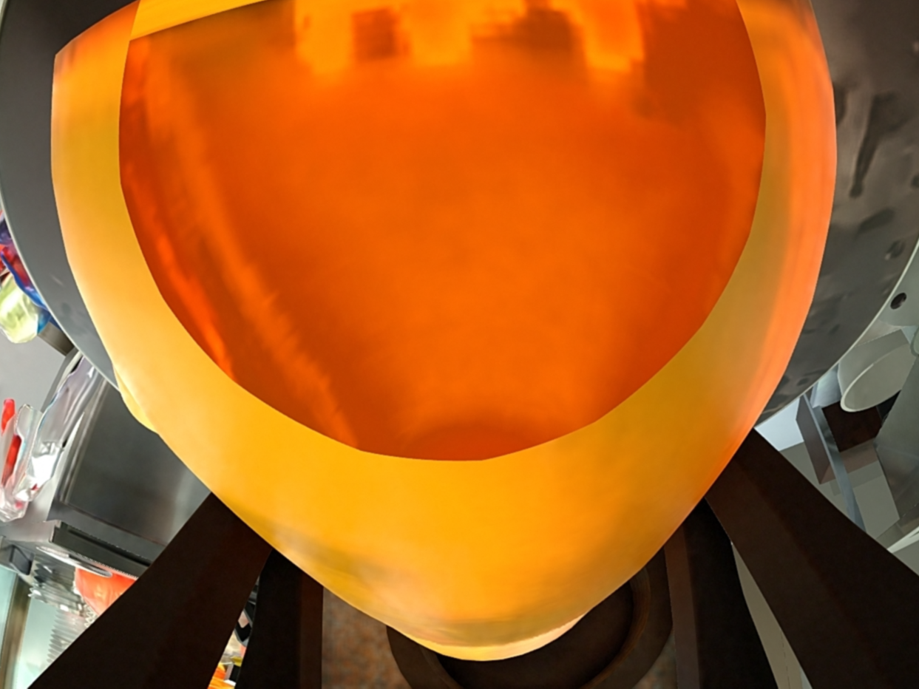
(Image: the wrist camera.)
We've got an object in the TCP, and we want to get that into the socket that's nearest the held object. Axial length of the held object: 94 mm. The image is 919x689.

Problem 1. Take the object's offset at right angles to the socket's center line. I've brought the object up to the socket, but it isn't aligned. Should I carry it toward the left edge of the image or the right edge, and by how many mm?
The right edge, 7 mm
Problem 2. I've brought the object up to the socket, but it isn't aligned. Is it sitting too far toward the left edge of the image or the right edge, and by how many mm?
The left edge, 7 mm
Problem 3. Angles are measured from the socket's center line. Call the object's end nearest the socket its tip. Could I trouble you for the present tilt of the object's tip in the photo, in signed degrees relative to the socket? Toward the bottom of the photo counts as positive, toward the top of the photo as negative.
+8°
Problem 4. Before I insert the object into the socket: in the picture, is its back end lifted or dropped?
Lifted
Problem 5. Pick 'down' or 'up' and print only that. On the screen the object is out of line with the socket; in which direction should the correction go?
down
